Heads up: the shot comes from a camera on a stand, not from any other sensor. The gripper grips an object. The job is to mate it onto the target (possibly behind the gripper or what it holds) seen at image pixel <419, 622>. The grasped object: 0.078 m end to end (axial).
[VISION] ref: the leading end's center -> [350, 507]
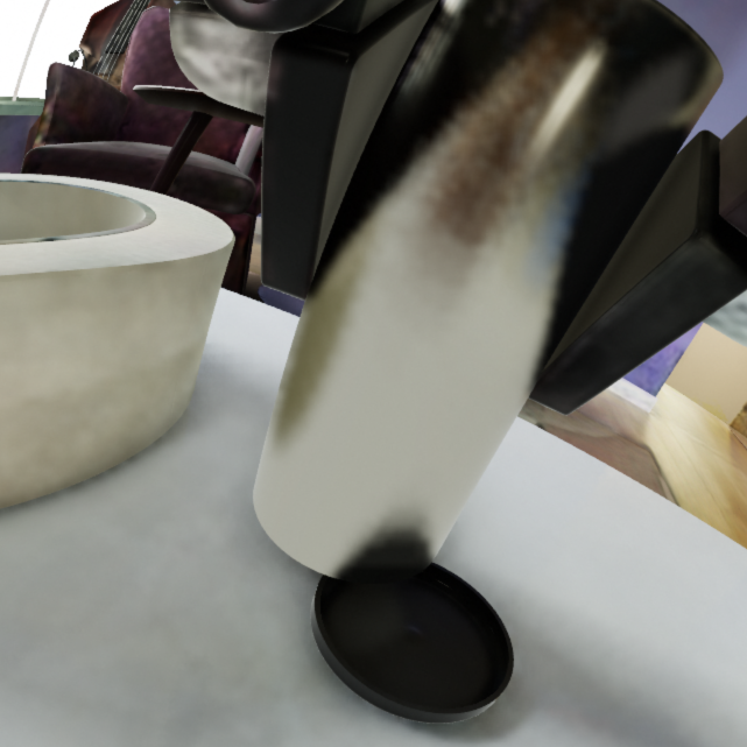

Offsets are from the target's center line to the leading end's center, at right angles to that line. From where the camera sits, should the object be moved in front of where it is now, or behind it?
in front

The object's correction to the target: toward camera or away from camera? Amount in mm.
Toward camera, 11.1 mm.

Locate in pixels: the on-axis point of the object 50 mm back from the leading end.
[486, 205]

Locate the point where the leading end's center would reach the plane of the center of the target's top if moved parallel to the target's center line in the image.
[338, 537]

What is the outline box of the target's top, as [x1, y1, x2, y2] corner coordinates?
[314, 550, 514, 713]

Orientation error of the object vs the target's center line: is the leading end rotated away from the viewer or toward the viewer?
Away

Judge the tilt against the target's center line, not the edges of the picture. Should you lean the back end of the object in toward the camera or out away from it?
away

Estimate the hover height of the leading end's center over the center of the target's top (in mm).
6.4 mm

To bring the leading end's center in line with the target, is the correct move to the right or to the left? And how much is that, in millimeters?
Right, 17.3 mm

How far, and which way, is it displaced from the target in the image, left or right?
17.3 mm left

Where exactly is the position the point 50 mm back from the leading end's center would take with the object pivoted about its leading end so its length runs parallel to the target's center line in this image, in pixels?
[487, 204]

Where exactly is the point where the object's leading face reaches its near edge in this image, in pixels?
[312, 569]

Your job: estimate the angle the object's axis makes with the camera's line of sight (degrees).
51°

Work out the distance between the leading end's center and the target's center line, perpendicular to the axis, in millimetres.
20.5 mm
